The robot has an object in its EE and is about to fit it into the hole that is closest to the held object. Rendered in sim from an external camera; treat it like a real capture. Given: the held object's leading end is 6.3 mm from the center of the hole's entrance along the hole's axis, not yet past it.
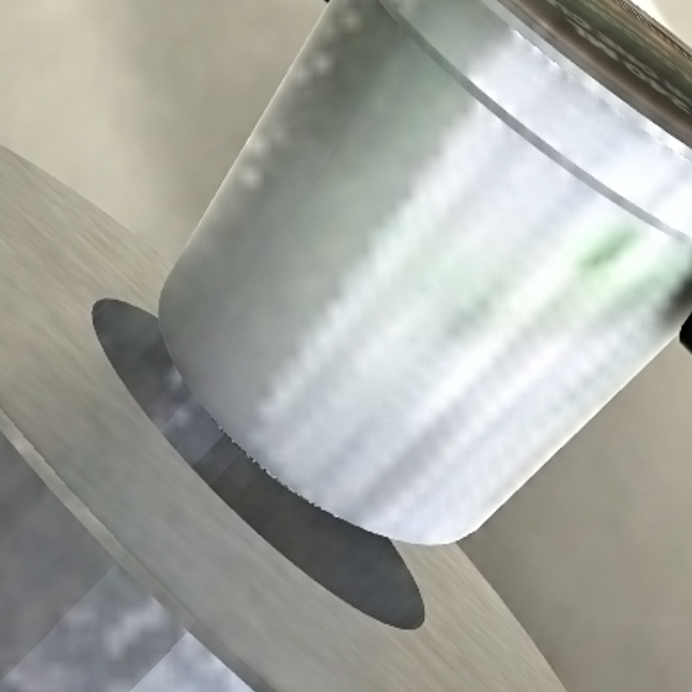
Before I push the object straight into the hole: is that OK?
No. Tilt the object's tail end 6° to the right and 15° further from the camera, pivoting on its leading end. Then guide it straight in.
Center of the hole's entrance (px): [262, 457]
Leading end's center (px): [314, 411]
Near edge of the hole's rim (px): [221, 499]
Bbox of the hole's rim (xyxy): [92, 298, 424, 629]
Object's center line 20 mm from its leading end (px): [442, 247]
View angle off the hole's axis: 78°
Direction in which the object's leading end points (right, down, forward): [-0.58, 0.76, 0.28]
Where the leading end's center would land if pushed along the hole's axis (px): [267, 460]
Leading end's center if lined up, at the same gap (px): [309, 408]
